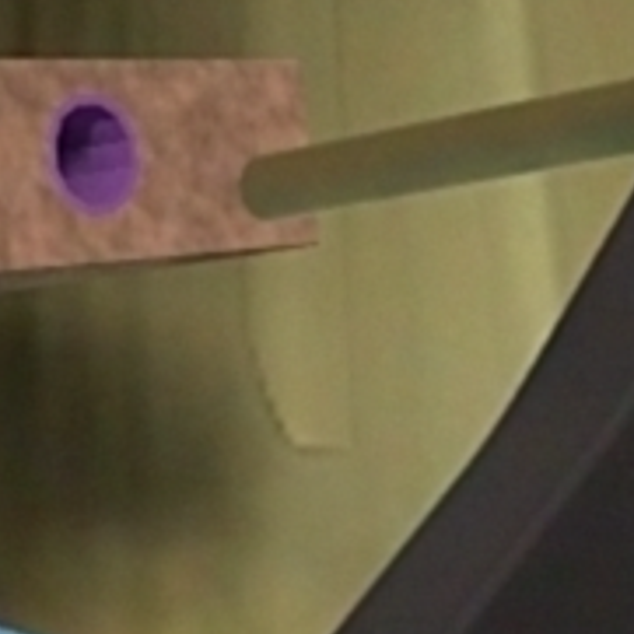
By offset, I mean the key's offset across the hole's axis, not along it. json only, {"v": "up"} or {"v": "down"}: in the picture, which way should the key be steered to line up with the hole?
{"v": "up"}

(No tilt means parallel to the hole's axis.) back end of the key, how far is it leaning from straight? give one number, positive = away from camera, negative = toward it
-7°
